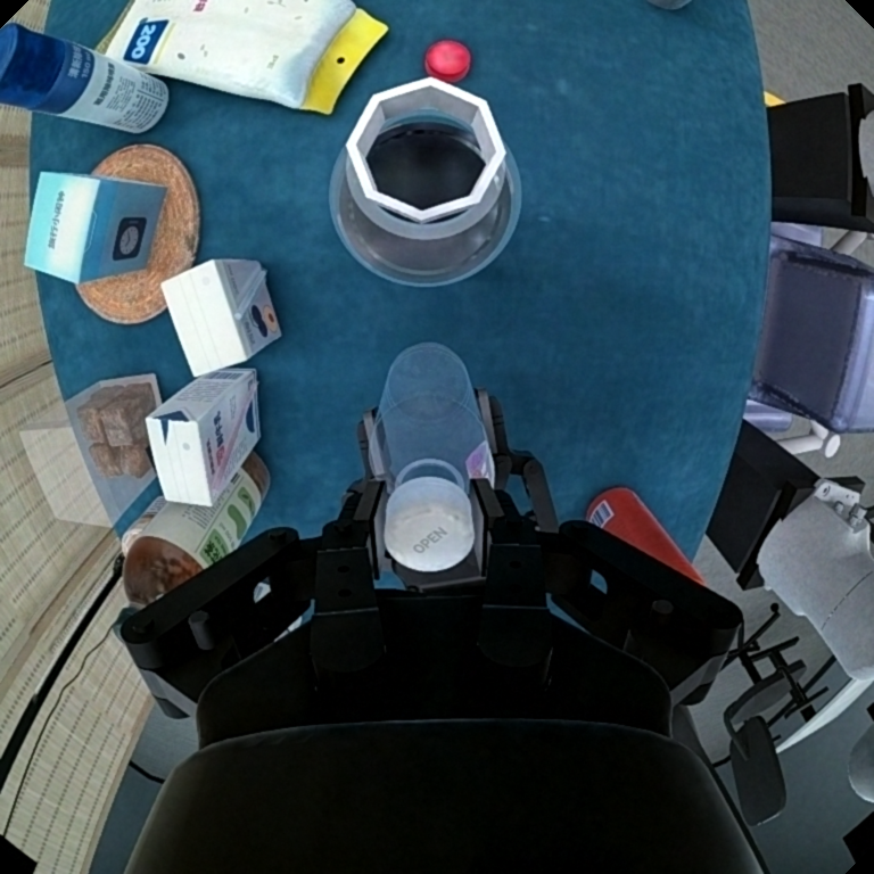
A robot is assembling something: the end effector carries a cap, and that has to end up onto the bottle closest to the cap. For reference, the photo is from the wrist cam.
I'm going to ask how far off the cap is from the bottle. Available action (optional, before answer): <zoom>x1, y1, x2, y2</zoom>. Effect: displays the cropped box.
<zoom>360, 420, 500, 560</zoom>
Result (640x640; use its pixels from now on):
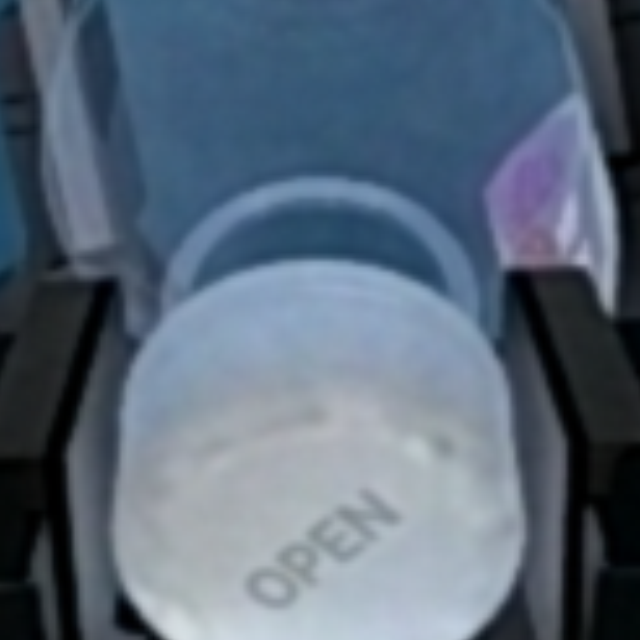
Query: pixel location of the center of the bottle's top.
(321, 324)
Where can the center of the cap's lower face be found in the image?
(316, 424)
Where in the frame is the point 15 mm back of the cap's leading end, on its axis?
(318, 536)
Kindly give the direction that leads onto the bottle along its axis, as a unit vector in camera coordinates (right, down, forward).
[-0.03, -0.44, 0.90]
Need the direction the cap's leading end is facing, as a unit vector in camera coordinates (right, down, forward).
[-0.02, -0.43, 0.90]
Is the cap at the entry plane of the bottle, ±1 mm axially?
No
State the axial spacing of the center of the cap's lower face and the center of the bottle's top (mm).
18.8 mm
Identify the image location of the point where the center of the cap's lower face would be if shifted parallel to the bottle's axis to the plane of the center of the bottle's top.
(314, 303)
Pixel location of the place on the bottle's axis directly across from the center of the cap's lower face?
(324, 446)
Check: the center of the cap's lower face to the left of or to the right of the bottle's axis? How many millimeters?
Left, 0.6 mm
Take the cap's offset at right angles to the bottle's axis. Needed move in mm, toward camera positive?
-2.4 mm
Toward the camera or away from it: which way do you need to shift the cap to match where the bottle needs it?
Away
